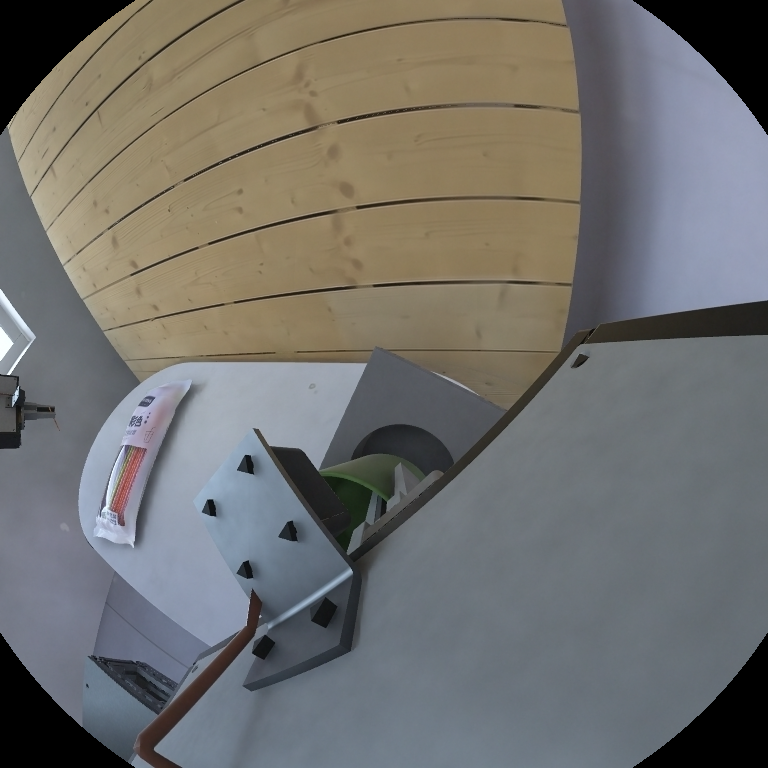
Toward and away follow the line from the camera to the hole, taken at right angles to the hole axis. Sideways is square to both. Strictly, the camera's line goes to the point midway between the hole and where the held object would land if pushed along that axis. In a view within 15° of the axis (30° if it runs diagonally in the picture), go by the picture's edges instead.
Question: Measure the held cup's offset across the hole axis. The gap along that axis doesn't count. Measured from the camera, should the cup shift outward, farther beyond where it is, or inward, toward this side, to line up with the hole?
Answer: Inward
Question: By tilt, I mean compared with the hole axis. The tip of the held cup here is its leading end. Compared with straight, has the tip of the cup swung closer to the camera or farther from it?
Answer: farther
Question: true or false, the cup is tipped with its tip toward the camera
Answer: false
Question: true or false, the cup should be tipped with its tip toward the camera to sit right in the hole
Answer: true
